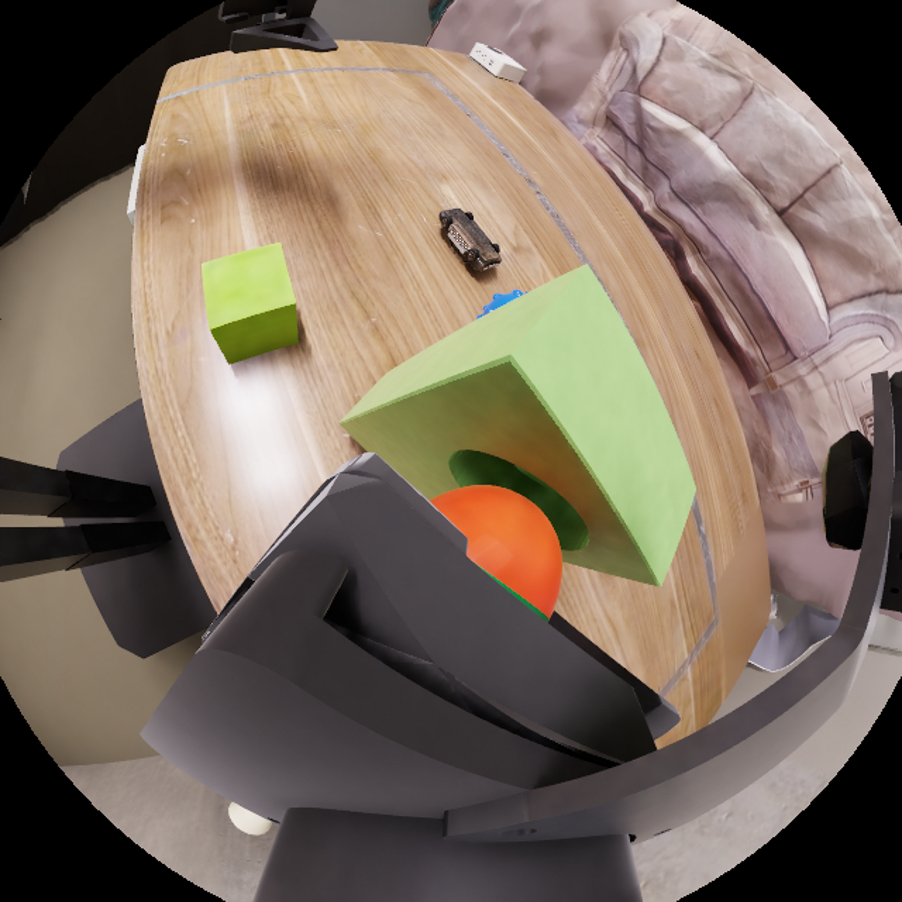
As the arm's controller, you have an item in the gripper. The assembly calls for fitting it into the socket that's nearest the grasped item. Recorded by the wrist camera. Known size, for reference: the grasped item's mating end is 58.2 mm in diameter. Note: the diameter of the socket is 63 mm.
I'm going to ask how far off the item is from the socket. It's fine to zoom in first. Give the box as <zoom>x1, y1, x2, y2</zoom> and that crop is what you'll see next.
<zoom>410, 340, 710, 640</zoom>
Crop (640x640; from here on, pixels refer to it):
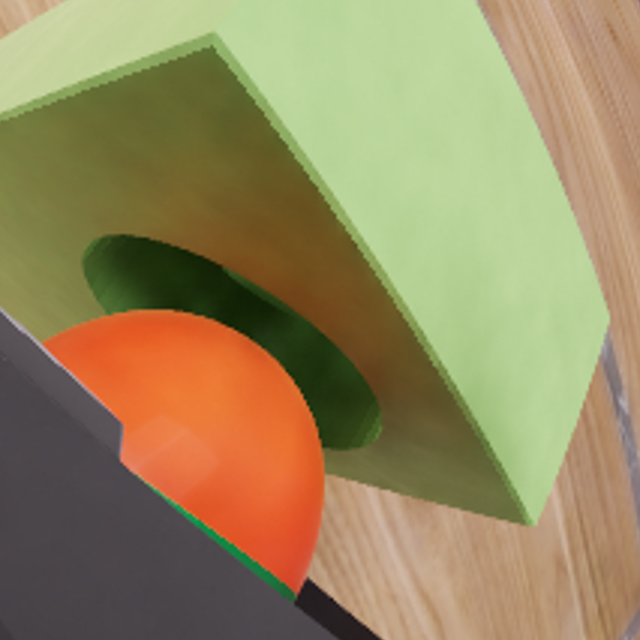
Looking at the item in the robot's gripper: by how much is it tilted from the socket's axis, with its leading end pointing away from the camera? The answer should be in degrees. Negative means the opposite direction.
-4.5
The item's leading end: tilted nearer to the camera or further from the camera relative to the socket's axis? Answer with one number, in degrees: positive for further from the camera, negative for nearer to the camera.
-4.5
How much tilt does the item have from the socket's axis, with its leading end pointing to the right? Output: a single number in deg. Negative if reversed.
2.3
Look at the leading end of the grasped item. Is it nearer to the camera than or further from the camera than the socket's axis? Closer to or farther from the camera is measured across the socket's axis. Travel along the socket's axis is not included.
Nearer
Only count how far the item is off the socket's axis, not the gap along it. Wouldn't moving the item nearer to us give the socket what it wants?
No
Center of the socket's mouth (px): (224, 353)
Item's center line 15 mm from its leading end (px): (195, 420)
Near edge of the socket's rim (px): (263, 288)
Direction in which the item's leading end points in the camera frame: [0.61, -0.74, 0.27]
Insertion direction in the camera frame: [0.58, -0.73, 0.35]
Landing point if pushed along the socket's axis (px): (250, 342)
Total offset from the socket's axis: 11.7 mm
